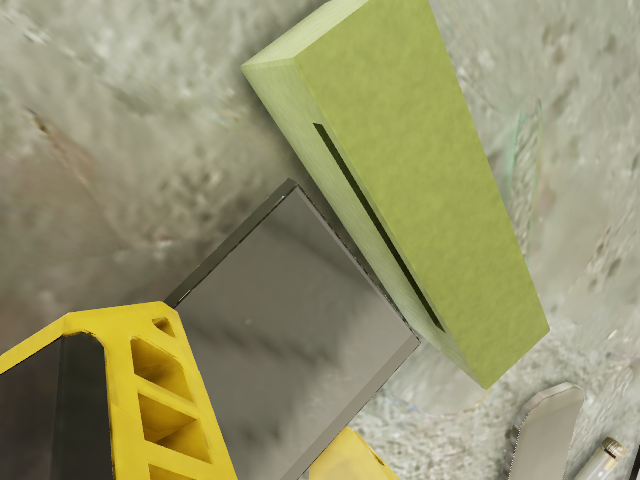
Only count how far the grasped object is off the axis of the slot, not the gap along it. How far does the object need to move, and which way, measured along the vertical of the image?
3 mm toward the top
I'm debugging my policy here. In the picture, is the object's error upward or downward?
Downward
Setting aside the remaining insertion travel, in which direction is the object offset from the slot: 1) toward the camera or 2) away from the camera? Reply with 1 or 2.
2
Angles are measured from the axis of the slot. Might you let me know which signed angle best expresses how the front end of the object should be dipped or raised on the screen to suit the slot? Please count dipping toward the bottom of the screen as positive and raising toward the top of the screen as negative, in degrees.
+6°
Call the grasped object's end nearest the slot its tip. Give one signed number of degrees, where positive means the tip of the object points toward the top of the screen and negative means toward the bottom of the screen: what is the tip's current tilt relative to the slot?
6
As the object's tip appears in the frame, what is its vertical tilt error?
Tip tilted up
